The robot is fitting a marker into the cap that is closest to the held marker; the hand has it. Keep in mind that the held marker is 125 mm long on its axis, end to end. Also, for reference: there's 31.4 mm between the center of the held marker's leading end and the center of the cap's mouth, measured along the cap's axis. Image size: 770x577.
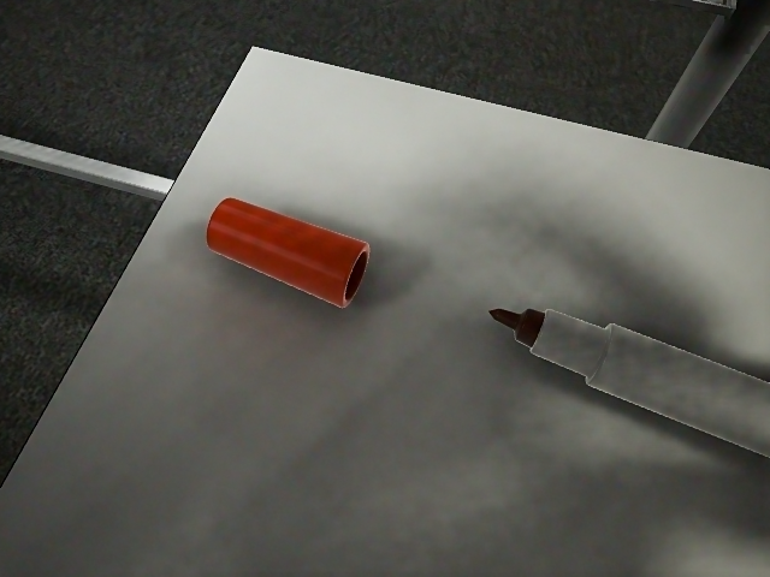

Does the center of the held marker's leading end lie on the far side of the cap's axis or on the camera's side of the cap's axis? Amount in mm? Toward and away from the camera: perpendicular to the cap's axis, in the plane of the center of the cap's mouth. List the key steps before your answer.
Leading end at (488, 310), cap at (356, 276)
Gap along the axis ≈ 31.4 mm
Pushed straight in, it lands at (364, 263)
Its miss has a component of 2.5 px away from the camera
Scale that way ≈ 0.87 px/mm
Offset = 2.5 / 0.87 = 2.9 mm
=> Far side, 2.9 mm
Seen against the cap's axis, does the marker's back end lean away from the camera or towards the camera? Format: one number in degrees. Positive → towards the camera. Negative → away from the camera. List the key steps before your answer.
If it were straight, the marker would be seen about 91° from end-on
It's seen about 90° from end-on
Its back end leans 91 - 90 = 1° towards the camera, so its leading end points away from the camera
=> 1
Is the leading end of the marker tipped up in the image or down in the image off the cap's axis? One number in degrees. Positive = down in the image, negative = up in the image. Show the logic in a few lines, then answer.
Leading end at (488, 310)
50 mm back along its center line: (704, 395)
If it were straight, that would be at (705, 393)
The difference has a component of 1.5 px down in the image
At about 4.58 px/mm, that's 1.5 / 4.58 = 0.3 mm
Its back end leans asin(0.3 / 50) = 0° that way
=> 0
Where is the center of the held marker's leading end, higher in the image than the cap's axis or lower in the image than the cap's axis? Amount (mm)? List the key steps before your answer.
Leading end at (488, 310), cap at (356, 276)
Gap along the axis ≈ 31.4 mm
Pushed straight in, it lands at (364, 263)
Its miss has a component of 14.5 px up in the image
Scale that way ≈ 4.21 px/mm
Offset = 14.5 / 4.21 = 3.4 mm
=> Higher, 3.4 mm
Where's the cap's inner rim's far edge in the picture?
(361, 277)
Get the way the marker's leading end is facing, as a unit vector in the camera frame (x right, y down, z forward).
[-0.92, -0.36, 0.16]
